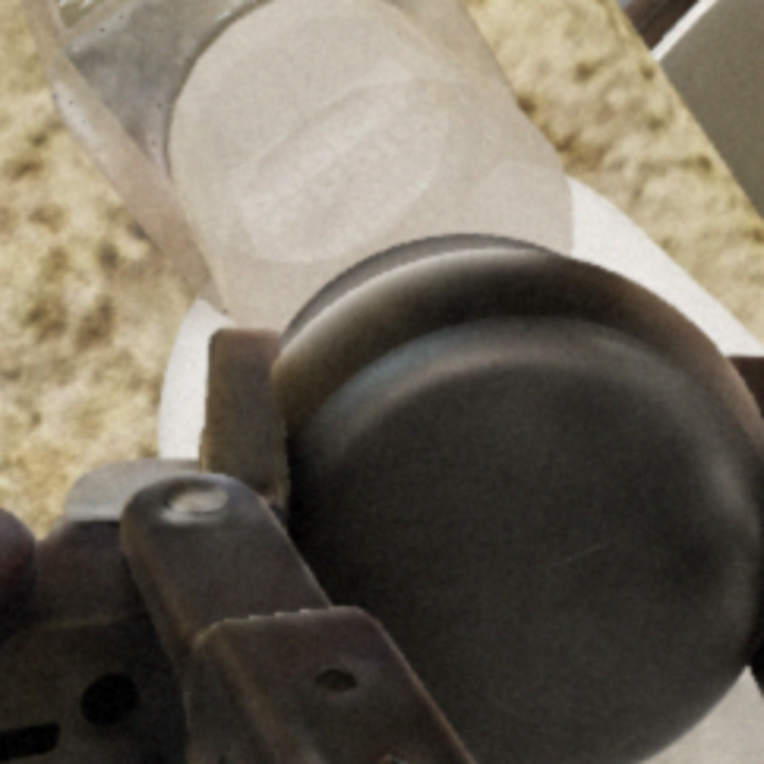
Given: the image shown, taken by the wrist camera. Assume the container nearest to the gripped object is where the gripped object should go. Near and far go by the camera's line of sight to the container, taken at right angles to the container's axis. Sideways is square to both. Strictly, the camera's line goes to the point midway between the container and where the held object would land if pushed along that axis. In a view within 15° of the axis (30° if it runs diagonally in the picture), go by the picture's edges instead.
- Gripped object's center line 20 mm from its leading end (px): (483, 494)
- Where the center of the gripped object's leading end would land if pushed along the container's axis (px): (427, 390)
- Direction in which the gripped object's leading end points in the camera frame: [0.06, -0.26, 0.96]
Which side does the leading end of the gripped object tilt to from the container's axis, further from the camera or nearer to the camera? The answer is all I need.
Further
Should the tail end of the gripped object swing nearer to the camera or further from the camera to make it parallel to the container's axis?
Further
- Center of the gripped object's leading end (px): (458, 438)
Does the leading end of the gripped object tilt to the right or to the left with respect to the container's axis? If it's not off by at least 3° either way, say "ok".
ok
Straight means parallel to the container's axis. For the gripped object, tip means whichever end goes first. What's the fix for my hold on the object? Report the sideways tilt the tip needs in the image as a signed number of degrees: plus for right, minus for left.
-2°
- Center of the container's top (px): (400, 254)
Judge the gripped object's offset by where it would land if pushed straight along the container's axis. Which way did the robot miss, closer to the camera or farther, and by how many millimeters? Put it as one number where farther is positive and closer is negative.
+17.4 mm
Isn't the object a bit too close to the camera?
No
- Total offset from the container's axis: 18.6 mm
